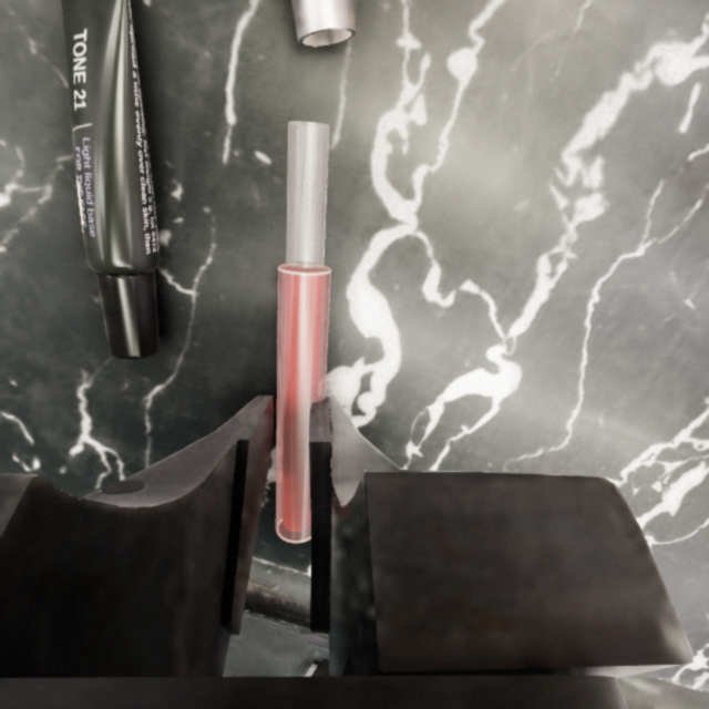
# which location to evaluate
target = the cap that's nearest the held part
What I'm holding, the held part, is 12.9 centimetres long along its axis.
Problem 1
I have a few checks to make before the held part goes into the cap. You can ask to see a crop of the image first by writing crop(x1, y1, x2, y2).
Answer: crop(150, 10, 430, 290)
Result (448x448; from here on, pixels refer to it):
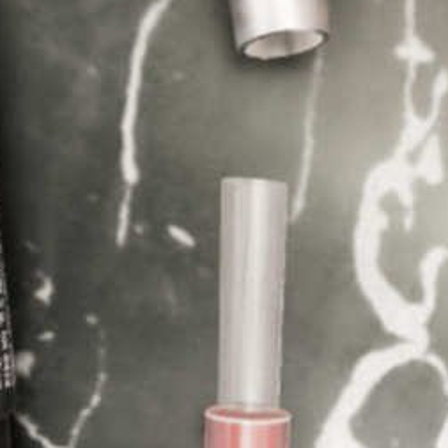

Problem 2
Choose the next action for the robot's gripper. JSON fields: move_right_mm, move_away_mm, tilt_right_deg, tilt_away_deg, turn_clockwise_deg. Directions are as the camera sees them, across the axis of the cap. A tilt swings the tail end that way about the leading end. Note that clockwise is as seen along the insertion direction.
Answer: {"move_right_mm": 7.6, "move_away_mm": -1.6, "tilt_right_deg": 12, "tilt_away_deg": 0, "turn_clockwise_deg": 0}

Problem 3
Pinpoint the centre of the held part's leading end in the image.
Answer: [254, 182]

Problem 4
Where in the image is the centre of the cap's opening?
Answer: [284, 45]

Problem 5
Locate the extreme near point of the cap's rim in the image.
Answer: [283, 33]

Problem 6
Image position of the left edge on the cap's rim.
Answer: [244, 51]

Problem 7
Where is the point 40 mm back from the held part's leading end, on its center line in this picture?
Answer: [247, 430]

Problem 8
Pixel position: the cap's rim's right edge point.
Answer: [323, 38]

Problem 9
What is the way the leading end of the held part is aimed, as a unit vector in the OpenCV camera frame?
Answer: [0.07, -0.93, -0.35]

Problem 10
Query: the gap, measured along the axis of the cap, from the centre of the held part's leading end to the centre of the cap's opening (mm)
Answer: 17.4 mm

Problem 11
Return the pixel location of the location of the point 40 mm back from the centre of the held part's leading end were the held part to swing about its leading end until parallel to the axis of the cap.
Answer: [295, 427]

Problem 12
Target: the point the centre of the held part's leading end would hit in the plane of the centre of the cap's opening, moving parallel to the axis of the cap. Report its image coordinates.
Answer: [234, 56]

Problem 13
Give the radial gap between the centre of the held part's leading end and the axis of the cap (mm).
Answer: 7.8 mm
